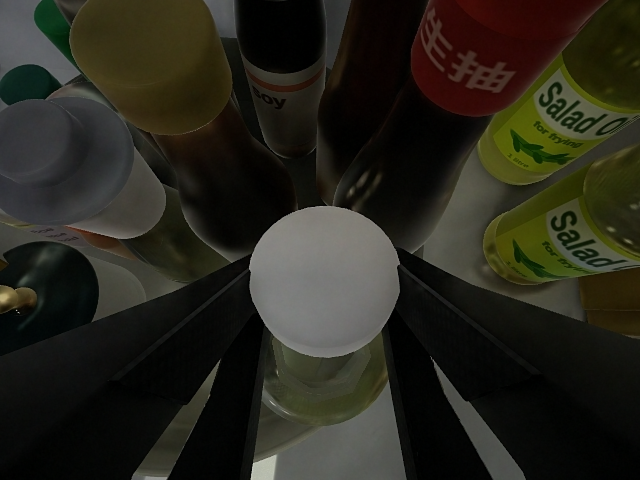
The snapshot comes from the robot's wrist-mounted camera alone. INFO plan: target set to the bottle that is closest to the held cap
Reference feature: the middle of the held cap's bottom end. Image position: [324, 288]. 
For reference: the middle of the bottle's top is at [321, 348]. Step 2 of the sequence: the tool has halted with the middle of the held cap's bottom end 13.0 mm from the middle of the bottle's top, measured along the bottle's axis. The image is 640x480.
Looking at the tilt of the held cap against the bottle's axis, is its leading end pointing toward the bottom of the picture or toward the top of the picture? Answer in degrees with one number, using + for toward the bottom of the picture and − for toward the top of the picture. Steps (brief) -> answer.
Leading end at [324, 288]
10 mm back along its center line: [324, 268]
If it were straight, that would be at [326, 282]
The difference has a component of 13.9 px toward the top of the picture
At about 4.9 px/mm, that's 13.9 / 4.9 = 2.8 mm
Its rear end leans asin(2.8 / 10) = 16° that way, so its leading end points toward the bottom of the picture
=> 16
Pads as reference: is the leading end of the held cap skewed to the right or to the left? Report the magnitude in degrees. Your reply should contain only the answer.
Left, 1°
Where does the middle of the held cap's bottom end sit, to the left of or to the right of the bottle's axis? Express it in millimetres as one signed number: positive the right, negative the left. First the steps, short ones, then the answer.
Leading end at [324, 288], bottle at [321, 348]
Gap along the axis ≈ 13.0 mm
Pushed straight on, it lands at [323, 293]
Its miss has a component of 2.1 px to the right
Scale that way ≈ 3.76 px/mm
Offset = 2.1 / 3.76 = 0.6 mm
=> 0.6
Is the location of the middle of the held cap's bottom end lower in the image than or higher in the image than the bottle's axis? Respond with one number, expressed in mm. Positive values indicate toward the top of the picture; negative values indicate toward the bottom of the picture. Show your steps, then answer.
Leading end at [324, 288], bottle at [321, 348]
Gap along the axis ≈ 13.0 mm
Pushed straight on, it lands at [323, 293]
Its miss has a component of 55.5 px toward the top of the picture
Scale that way ≈ 3.88 px/mm
Offset = 55.5 / 3.88 = 14.3 mm
=> 14.3
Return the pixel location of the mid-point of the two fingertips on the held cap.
[324, 267]
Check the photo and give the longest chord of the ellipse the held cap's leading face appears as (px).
135 px
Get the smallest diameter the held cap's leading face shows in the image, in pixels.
127 px
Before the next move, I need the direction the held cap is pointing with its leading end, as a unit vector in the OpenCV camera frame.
[0.02, 0.52, 0.85]
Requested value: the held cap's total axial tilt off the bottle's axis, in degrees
17°
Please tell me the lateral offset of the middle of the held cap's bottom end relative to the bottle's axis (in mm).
14.3 mm
